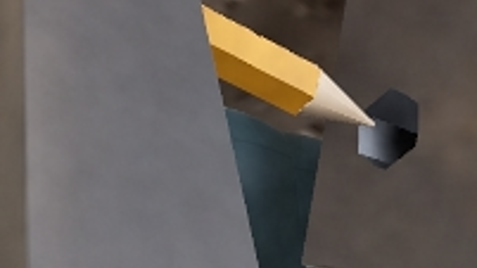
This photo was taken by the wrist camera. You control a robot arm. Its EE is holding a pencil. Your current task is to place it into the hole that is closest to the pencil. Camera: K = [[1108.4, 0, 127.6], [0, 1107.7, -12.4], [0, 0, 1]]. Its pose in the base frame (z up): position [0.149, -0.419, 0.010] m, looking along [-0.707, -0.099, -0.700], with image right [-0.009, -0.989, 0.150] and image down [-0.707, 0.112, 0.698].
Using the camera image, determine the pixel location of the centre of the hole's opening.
x=387, y=128

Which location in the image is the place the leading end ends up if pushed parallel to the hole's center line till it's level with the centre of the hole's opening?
x=395, y=133

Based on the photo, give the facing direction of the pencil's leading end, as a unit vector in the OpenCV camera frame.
[0.83, 0.43, 0.35]

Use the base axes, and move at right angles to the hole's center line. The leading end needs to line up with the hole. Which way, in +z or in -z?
-z

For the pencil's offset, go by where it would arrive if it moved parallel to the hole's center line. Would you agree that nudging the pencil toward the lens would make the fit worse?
Yes

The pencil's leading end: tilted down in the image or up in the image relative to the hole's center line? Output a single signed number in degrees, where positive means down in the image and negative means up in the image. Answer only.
6

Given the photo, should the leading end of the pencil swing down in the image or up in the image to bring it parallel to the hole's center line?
up

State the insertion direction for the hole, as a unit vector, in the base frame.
[-0.59, -0.81, 0.00]

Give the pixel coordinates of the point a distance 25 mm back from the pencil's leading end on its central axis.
x=219, y=45

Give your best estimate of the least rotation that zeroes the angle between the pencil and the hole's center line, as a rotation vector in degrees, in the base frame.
[8, -6, -1]

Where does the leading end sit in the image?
x=373, y=125

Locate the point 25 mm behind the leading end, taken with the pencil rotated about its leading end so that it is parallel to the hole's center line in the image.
x=226, y=69

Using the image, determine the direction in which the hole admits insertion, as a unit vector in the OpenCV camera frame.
[0.81, 0.32, 0.50]

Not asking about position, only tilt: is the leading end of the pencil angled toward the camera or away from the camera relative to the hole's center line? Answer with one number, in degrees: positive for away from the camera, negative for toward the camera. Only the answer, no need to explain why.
-9

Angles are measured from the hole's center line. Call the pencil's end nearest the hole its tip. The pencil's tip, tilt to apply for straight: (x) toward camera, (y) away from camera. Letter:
y
